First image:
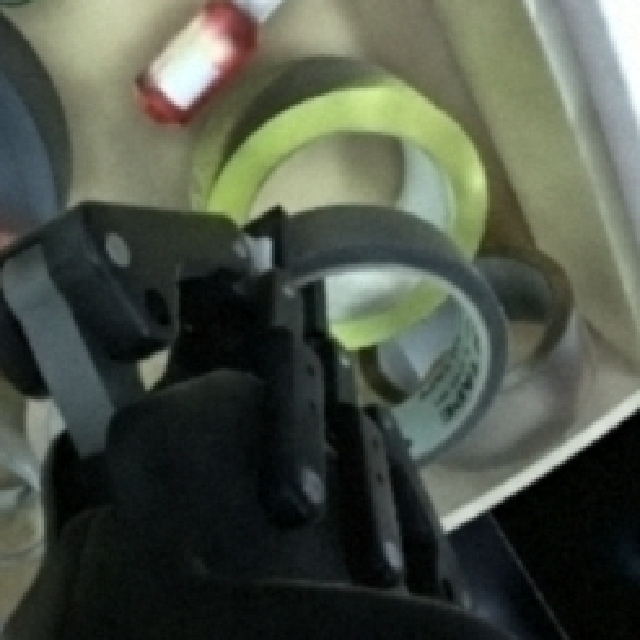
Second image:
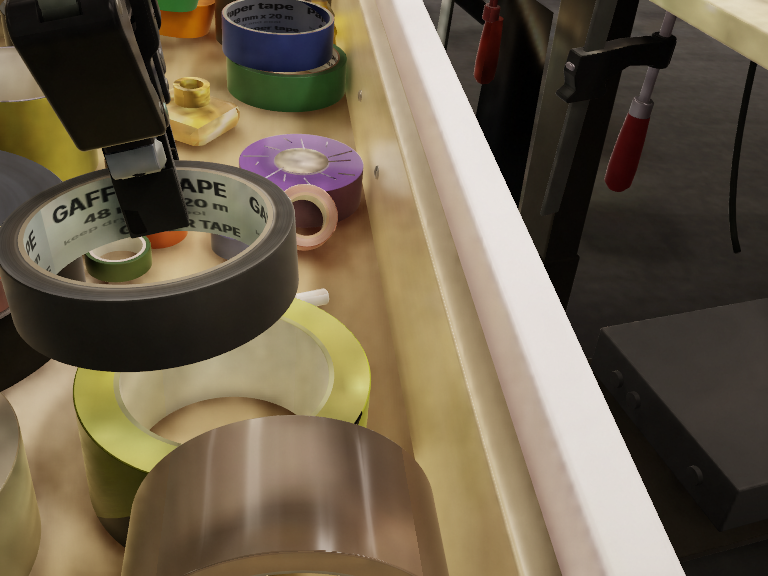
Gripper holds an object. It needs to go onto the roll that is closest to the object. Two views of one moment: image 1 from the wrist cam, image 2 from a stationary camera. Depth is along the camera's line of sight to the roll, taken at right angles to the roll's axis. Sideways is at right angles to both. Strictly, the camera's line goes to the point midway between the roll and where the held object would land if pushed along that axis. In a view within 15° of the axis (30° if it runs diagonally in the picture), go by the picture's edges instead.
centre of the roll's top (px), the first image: (352, 231)
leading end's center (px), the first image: (340, 336)
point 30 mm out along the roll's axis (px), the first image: (377, 271)
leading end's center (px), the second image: (160, 286)
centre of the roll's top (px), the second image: (226, 371)
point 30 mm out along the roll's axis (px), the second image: (223, 307)
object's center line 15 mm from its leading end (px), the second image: (153, 247)
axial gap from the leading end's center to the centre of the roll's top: 4.35 cm
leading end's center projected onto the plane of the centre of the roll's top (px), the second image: (169, 382)
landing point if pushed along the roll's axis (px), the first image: (309, 269)
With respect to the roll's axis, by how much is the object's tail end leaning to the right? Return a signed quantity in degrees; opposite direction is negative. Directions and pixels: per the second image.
-3.5
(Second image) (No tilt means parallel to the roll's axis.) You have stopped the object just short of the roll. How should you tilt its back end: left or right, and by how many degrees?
Right, 3.5°
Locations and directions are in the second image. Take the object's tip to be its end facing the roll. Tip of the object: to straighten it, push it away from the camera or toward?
Away
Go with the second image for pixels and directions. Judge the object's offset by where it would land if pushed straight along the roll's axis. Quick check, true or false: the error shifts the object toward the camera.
True
